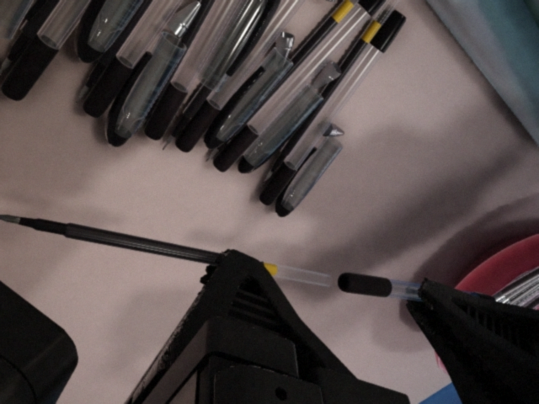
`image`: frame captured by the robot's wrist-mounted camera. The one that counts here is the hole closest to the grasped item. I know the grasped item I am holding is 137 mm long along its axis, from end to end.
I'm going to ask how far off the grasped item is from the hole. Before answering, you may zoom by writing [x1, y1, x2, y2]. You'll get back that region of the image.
[260, 220, 370, 330]
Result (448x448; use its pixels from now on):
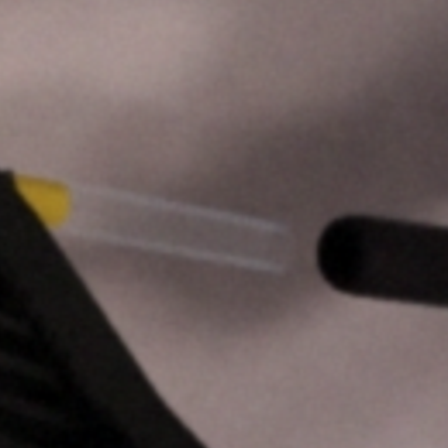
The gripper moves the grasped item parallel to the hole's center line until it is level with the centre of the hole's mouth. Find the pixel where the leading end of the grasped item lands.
[338, 258]
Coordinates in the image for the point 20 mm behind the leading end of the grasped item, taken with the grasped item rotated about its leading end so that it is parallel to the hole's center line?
[133, 224]
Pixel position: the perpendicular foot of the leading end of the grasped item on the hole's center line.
[282, 242]
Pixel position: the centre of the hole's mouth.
[341, 252]
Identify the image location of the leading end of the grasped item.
[279, 248]
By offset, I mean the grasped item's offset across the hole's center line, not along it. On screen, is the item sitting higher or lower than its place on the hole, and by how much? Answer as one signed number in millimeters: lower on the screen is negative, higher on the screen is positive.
-0.7 mm
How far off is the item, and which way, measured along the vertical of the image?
0.7 mm toward the bottom
